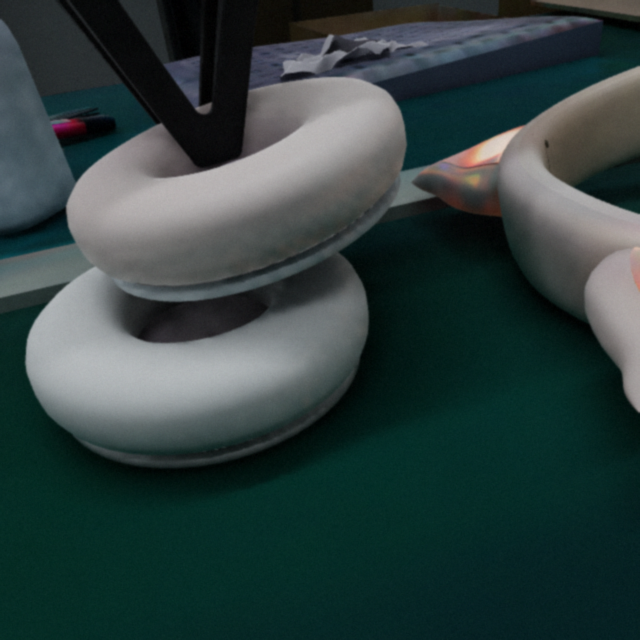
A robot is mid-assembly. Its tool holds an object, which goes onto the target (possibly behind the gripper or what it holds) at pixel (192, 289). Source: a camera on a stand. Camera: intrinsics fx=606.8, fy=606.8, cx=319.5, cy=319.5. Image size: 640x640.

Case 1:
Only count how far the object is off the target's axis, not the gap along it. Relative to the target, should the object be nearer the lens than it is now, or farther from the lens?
Nearer
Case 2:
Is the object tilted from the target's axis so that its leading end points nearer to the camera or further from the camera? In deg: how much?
0.1° further
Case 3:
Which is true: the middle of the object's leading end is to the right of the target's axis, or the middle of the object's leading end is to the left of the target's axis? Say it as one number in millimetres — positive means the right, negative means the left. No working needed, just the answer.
21
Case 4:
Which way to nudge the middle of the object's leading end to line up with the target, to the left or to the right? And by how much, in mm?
21 mm left
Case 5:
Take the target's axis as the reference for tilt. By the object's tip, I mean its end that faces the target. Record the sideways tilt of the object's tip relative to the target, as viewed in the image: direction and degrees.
Right, 10.3°
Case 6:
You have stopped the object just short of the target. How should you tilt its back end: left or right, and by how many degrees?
Right, 10.3°
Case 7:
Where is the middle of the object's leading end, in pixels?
[253, 215]
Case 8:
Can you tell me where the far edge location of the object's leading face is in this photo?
[238, 170]
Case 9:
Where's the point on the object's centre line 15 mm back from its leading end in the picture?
[236, 168]
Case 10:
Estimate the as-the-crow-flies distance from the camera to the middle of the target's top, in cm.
17.2 cm
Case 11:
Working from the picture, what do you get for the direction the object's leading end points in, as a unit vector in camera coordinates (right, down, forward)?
[0.27, 0.79, 0.55]
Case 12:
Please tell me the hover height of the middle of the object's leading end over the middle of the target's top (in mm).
11
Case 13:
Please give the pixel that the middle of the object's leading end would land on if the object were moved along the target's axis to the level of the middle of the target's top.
[259, 248]
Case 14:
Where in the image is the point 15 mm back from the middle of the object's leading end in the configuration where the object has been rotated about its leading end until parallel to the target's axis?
[245, 165]
